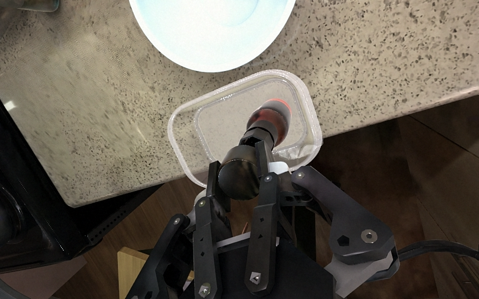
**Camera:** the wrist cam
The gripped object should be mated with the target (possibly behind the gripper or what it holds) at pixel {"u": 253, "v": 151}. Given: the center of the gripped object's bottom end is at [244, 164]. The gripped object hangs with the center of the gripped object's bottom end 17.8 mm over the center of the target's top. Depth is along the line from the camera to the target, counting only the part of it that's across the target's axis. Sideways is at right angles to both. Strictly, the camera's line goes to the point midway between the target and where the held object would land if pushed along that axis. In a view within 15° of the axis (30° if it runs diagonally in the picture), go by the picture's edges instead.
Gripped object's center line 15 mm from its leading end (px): [242, 174]
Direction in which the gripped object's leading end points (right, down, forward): [0.14, -0.38, 0.91]
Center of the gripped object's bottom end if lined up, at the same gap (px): [248, 159]
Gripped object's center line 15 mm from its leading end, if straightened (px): [239, 173]
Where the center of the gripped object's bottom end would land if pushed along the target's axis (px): [249, 156]

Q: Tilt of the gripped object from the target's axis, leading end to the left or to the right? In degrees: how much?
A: 7.2° left

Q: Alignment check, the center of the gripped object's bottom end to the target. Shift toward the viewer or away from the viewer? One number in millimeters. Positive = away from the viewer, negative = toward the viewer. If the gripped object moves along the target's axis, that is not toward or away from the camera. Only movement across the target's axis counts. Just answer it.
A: -5.9

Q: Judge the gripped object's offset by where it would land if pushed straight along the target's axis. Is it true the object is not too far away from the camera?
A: No
